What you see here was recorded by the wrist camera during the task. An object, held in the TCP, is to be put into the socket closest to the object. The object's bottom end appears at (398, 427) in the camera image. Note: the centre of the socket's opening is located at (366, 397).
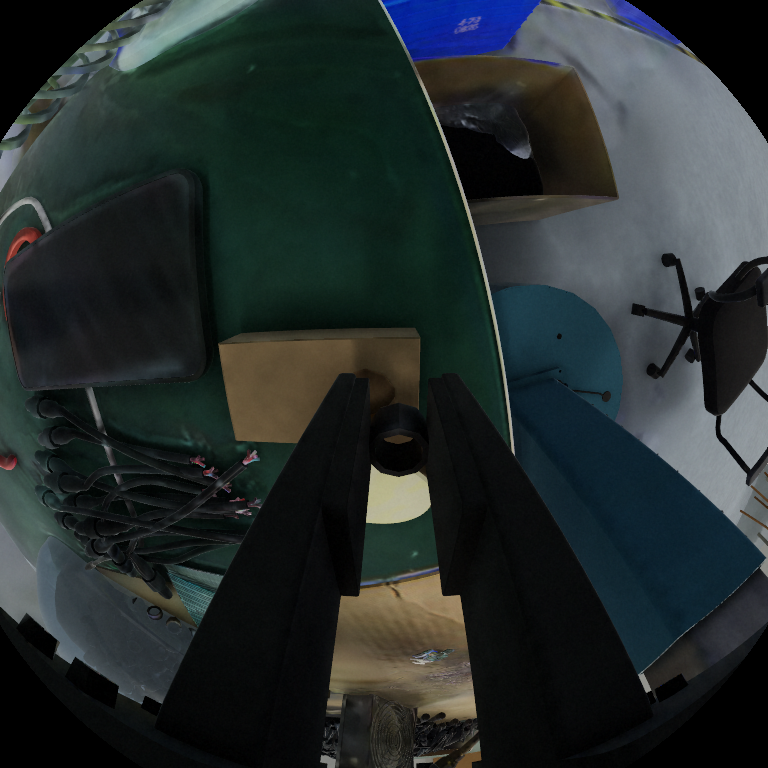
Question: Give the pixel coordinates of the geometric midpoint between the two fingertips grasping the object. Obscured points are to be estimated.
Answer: (398, 419)

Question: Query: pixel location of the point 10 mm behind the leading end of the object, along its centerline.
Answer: (398, 452)

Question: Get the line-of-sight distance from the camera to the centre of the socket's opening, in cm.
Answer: 9.0 cm

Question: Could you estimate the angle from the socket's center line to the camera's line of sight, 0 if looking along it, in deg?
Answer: 22

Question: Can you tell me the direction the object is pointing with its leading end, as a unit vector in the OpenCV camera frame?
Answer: [0.02, -0.46, 0.89]

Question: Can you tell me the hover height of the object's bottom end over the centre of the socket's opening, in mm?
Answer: 12

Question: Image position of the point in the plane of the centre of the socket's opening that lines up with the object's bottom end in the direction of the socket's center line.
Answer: (396, 408)

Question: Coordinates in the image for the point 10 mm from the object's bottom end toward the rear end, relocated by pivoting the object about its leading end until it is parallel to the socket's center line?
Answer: (399, 447)

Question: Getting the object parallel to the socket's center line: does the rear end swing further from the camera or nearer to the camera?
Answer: Nearer

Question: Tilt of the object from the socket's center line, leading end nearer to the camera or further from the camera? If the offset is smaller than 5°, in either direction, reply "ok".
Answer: Nearer

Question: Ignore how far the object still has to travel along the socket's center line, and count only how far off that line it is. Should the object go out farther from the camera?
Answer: No

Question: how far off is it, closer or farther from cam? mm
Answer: farther, 3 mm

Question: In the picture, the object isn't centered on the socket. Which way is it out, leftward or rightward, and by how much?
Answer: Rightward, 9 mm
